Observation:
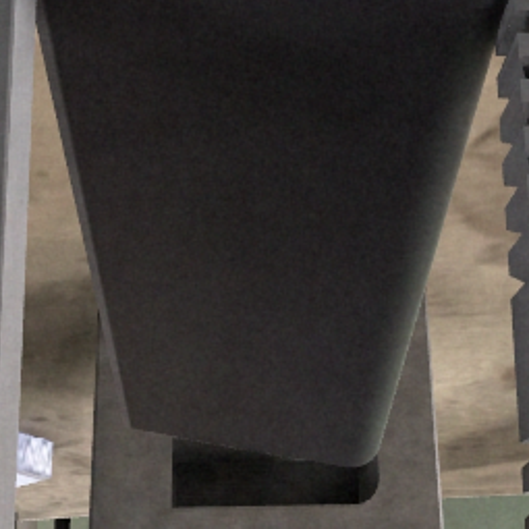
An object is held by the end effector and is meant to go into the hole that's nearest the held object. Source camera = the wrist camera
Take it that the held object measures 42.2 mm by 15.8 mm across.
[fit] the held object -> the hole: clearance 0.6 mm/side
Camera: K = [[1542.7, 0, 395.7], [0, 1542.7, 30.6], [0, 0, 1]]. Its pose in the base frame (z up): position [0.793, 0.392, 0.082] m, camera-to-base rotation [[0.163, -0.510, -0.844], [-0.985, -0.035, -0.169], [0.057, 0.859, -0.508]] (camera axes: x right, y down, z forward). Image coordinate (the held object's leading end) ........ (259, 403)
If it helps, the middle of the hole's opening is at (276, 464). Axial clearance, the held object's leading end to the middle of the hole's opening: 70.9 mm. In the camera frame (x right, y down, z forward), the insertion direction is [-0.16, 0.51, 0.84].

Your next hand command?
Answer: Swing the object's back end 4.1° to the right, pivoting on its leading end. Roll it 12.2° anticlockwise, as seen from its back end. Shift the object 6.5 mm to the right and 11.7 mm further from the camera. Then push it straight in.
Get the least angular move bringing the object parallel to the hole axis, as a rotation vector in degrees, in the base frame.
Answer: [0, 0, -4]
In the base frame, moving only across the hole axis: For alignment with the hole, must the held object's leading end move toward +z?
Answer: No
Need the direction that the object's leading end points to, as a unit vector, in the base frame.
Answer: [-1.00, -0.08, 0.00]
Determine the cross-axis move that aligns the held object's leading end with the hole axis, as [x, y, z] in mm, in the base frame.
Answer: [0.0, -9.9, -9.0]
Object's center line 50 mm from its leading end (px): (264, 295)
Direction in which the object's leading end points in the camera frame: [-0.09, 0.51, 0.86]
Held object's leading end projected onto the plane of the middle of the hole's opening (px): (229, 508)
